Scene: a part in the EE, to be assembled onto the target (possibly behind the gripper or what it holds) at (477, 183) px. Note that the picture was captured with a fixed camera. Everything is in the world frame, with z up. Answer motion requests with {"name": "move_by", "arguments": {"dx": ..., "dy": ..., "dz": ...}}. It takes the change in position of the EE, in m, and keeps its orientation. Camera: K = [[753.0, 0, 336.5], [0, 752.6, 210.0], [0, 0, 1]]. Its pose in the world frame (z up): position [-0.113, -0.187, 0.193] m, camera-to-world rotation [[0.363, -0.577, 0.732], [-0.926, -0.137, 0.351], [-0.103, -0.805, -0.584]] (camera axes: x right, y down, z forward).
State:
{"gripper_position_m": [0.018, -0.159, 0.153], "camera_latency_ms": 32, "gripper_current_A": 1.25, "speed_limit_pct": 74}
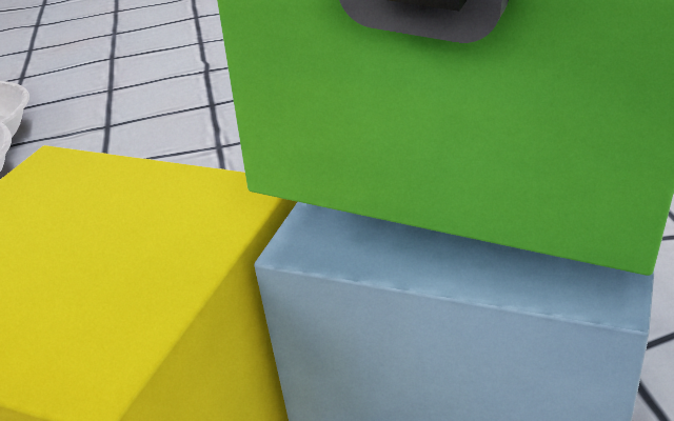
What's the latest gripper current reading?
1.25 A
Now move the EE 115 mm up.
{"name": "move_by", "arguments": {"dx": 0.000, "dy": 0.000, "dz": 0.115}}
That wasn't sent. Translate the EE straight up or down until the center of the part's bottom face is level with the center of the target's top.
{"name": "move_by", "arguments": {"dx": 0.000, "dy": 0.000, "dz": -0.011}}
